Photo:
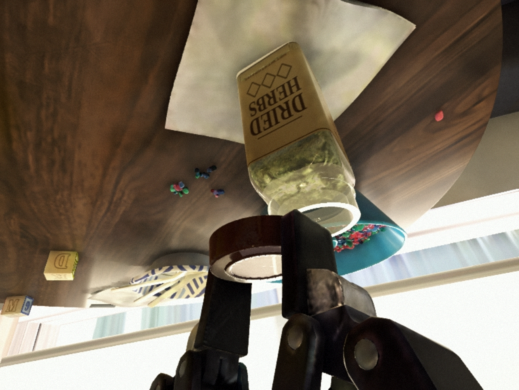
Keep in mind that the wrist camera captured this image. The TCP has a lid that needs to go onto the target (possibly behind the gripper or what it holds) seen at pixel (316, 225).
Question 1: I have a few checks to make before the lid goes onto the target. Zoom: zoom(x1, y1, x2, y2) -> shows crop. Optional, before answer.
zoom(130, 60, 450, 380)
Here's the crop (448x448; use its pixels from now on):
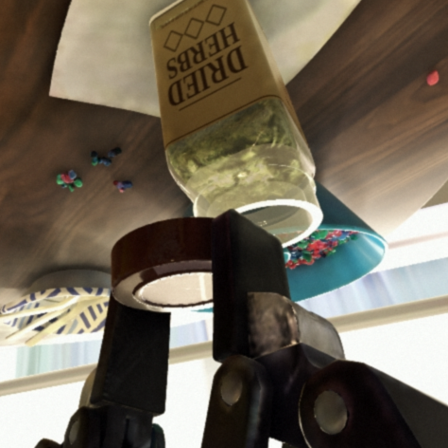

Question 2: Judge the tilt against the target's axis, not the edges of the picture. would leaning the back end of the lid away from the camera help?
yes

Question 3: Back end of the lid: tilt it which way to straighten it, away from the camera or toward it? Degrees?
Away from the camera, 2°

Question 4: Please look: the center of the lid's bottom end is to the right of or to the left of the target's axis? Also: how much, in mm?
Left, 25.0 mm

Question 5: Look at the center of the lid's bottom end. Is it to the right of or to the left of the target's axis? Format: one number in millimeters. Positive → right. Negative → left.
-25.0

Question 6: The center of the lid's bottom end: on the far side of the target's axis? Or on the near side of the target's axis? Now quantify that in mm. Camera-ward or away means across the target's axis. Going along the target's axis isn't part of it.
Far side, 0.4 mm
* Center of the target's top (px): (260, 231)
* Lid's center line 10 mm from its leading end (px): (186, 282)
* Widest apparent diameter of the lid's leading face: 144 px
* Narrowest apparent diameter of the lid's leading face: 61 px
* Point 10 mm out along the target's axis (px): (268, 261)
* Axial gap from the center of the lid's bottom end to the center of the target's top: 2.0 mm
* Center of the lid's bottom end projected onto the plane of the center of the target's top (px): (182, 246)
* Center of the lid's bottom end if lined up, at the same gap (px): (262, 236)
